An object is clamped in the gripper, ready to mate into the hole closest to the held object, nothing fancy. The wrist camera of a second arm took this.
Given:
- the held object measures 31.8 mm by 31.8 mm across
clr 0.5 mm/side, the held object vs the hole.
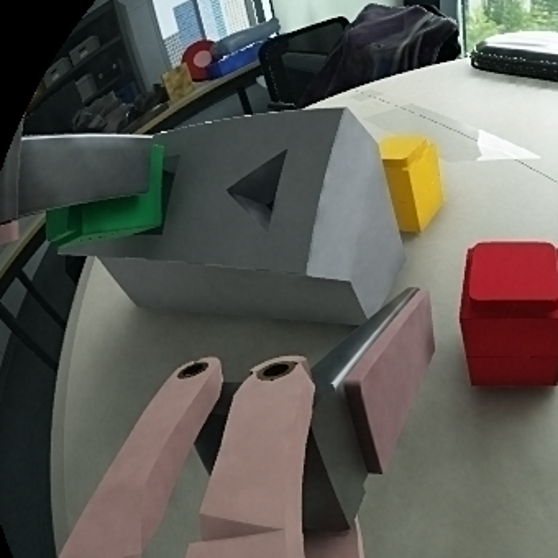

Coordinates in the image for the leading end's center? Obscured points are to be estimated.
(141, 192)
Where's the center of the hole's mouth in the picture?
(149, 195)
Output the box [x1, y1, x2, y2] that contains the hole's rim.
[124, 154, 180, 235]
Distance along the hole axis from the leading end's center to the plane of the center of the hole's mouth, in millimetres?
4.9 mm
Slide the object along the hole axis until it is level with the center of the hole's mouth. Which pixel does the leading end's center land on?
(149, 195)
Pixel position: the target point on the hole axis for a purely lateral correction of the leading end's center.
(141, 193)
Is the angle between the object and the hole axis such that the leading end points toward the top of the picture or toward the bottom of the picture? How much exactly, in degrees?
Up, 11 degrees
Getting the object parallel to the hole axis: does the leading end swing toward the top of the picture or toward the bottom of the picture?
Down
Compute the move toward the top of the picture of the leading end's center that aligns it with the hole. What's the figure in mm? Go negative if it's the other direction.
-0.3
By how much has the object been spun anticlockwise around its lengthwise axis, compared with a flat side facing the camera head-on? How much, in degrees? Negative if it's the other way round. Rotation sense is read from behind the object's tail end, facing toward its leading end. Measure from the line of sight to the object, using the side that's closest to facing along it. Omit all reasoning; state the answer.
11
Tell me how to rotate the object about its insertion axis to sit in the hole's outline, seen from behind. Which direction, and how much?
Clockwise, 8 degrees
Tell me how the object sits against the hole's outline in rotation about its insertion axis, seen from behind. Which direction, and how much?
Counterclockwise, 8 degrees
